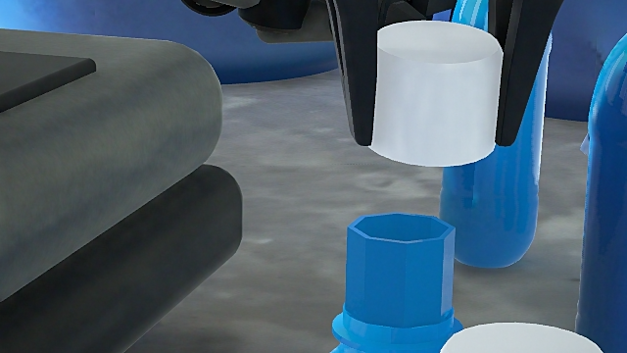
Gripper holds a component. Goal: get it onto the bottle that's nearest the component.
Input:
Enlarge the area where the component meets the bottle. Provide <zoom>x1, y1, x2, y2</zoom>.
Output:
<zoom>200, 10, 540, 350</zoom>
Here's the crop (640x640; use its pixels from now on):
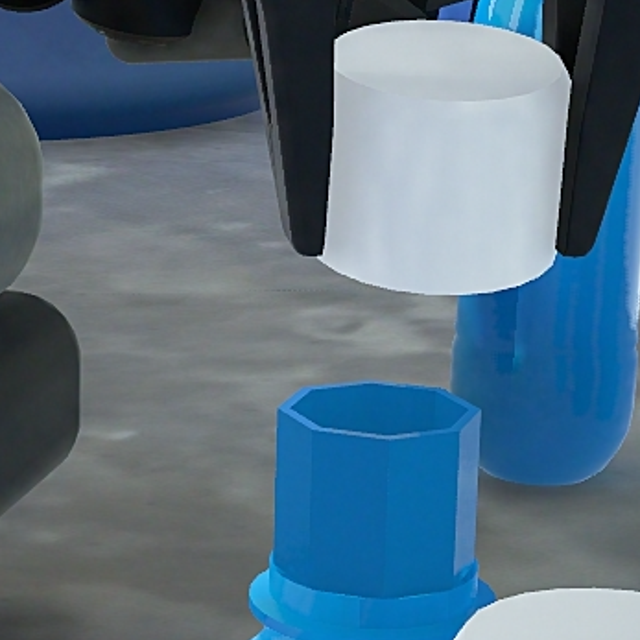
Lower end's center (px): [431, 242]
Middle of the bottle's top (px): [379, 408]
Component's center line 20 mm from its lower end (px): [442, 90]
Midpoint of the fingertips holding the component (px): [436, 251]
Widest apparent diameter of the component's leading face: 250 px
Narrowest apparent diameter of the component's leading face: 99 px
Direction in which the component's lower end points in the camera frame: [-0.03, 0.91, 0.42]
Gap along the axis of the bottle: 21.5 mm
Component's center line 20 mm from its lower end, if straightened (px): [438, 83]
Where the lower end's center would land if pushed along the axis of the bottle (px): [424, 409]
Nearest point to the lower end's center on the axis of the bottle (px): [385, 241]

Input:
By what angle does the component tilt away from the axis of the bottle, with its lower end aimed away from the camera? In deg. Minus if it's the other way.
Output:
10

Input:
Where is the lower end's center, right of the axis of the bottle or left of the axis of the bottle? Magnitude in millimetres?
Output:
Right, 5.7 mm

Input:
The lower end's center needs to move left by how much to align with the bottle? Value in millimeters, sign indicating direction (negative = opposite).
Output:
5.7

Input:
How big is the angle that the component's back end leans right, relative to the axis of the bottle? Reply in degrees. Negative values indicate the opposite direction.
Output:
1

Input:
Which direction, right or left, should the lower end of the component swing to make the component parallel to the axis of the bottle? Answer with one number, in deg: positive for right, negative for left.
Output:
1
